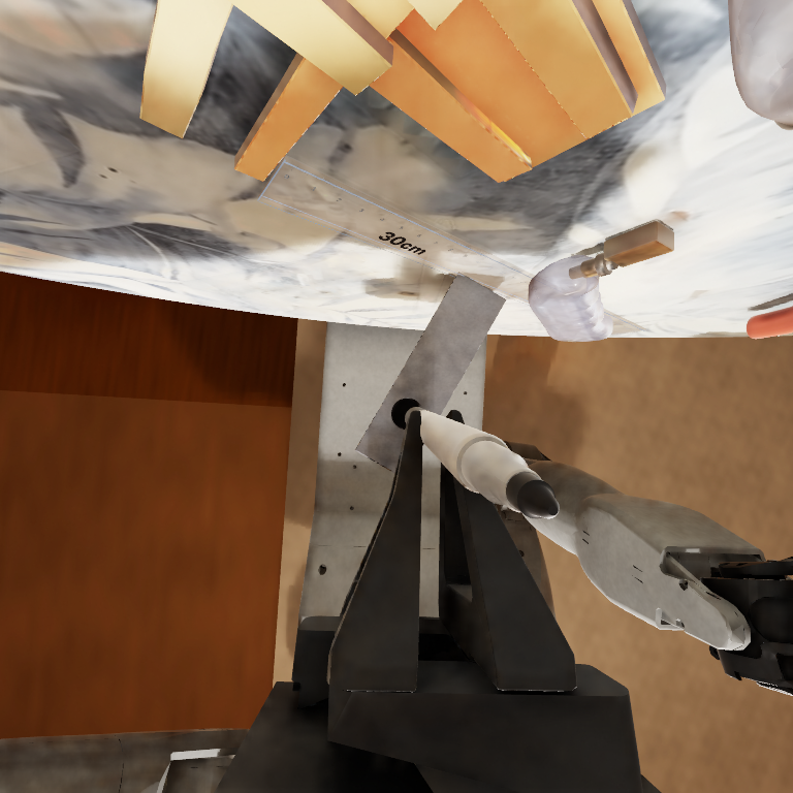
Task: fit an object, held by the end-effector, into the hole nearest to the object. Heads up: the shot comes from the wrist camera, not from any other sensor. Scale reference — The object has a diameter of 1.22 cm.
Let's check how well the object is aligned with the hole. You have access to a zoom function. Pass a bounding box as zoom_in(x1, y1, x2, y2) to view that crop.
zoom_in(360, 360, 470, 470)
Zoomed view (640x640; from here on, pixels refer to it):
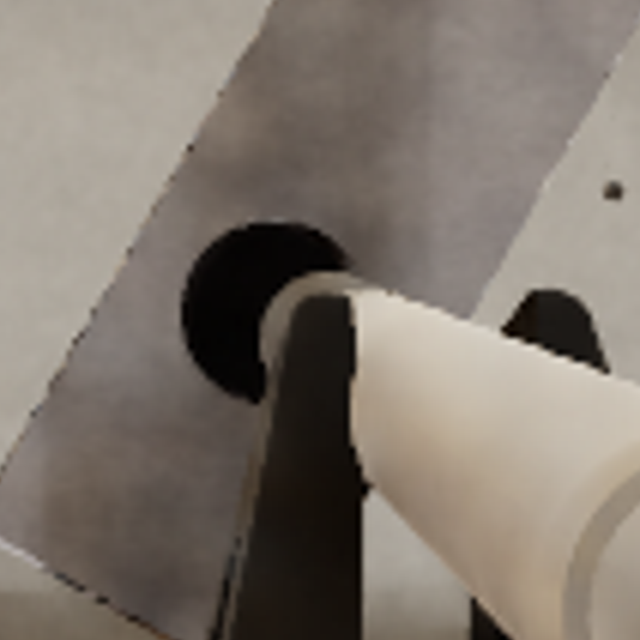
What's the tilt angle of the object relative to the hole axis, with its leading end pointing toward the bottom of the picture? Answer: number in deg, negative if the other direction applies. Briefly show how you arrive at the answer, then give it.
Leading end at (324, 338)
50 mm back along its center line: (409, 395)
If it were straight, that would be at (394, 364)
The difference has a component of 31.5 px toward the bottom of the picture
At about 15.07 px/mm, that's 31.5 / 15.07 = 2.1 mm
Its rear end leans asin(2.1 / 50) = 2° that way, so its leading end points toward the top of the picture
Final answer: -2
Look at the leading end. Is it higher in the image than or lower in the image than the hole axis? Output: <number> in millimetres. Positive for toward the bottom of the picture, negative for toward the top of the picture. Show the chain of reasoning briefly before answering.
Leading end at (324, 338), hole at (274, 312)
Gap along the axis ≈ 10.5 mm
Pushed straight in, it lands at (314, 334)
Its miss has a component of 21.8 px toward the bottom of the picture
Scale that way ≈ 10.47 px/mm
Offset = 21.8 / 10.47 = 2.1 mm
Final answer: 2.1
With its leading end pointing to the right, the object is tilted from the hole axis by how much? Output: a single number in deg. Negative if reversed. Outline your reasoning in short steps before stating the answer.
Leading end at (324, 338)
50 mm back along its center line: (409, 395)
If it were straight, that would be at (394, 364)
The difference has a component of 14.6 px to the right
At about 14.98 px/mm, that's 14.6 / 14.98 = 1.0 mm
Its rear end leans asin(1.0 / 50) = 1° that way, so its leading end points to the left
Final answer: -1
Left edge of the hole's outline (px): (180, 312)
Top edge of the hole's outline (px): (274, 218)
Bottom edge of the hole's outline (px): (274, 406)
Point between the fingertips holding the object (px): (423, 315)
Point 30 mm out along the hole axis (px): (299, 320)
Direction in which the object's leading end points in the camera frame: [-0.06, -0.02, 1.00]
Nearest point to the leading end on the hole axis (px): (282, 315)
